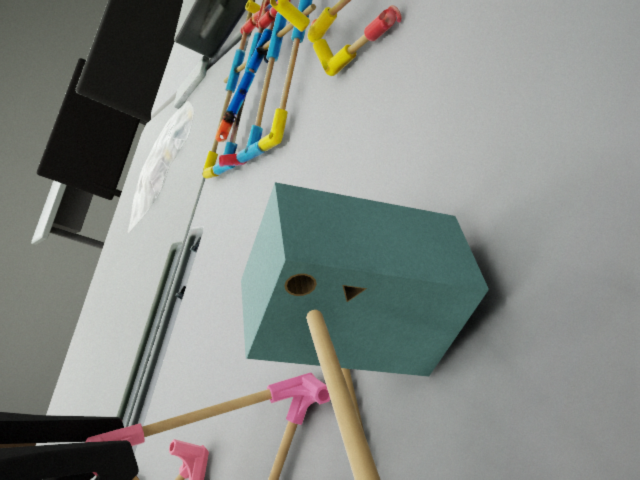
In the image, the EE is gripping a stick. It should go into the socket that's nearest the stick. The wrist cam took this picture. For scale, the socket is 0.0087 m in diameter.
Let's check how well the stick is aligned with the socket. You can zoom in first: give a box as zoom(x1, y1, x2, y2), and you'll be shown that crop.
zoom(180, 210, 370, 400)
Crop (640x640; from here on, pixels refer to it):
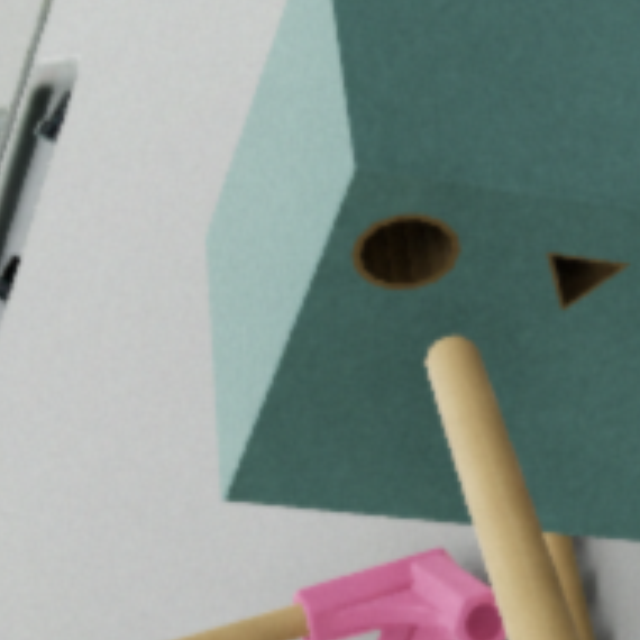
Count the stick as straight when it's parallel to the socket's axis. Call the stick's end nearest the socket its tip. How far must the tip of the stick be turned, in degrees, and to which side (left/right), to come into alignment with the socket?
4 degrees, right
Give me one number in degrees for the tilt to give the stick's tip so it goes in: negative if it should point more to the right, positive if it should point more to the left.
-4°
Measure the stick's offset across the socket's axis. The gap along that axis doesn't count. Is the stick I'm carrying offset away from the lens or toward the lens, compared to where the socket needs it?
It's offset toward the lens.
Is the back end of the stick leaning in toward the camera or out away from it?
toward
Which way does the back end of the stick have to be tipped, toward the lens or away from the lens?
Away from the lens
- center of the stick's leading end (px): [452, 358]
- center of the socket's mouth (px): [406, 252]
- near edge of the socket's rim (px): [400, 220]
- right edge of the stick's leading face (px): [479, 353]
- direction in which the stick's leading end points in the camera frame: [-0.16, -0.35, 0.92]
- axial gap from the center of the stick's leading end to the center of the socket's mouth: 16.7 mm
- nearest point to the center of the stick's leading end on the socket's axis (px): [427, 388]
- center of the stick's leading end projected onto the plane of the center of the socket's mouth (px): [429, 223]
